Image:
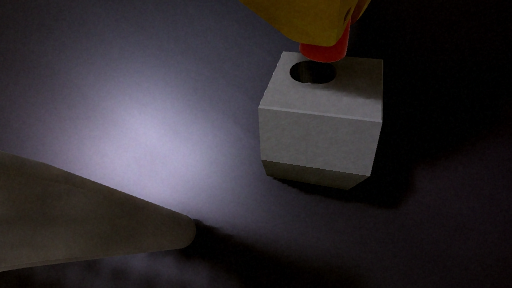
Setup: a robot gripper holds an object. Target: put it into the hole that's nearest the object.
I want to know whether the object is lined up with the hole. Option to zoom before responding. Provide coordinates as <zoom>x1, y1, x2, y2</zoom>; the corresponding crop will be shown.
<zoom>270, 30, 390, 150</zoom>
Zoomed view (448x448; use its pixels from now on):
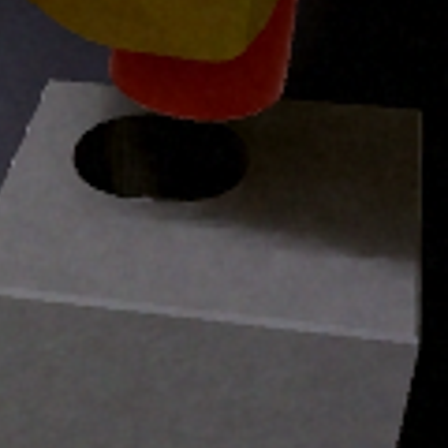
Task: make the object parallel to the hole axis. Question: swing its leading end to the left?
No
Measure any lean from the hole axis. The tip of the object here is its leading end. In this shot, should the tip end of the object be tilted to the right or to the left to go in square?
It should be tilted to the right.
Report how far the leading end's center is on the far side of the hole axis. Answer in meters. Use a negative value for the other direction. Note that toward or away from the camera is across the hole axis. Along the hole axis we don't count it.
-0.004
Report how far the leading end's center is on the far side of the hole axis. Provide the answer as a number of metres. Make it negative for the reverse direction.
-0.004
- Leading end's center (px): [195, 79]
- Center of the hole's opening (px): [160, 156]
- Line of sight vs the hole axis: 60°
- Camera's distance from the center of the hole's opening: 13.8 cm
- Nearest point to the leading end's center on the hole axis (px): [166, 61]
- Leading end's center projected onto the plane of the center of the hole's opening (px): [187, 175]
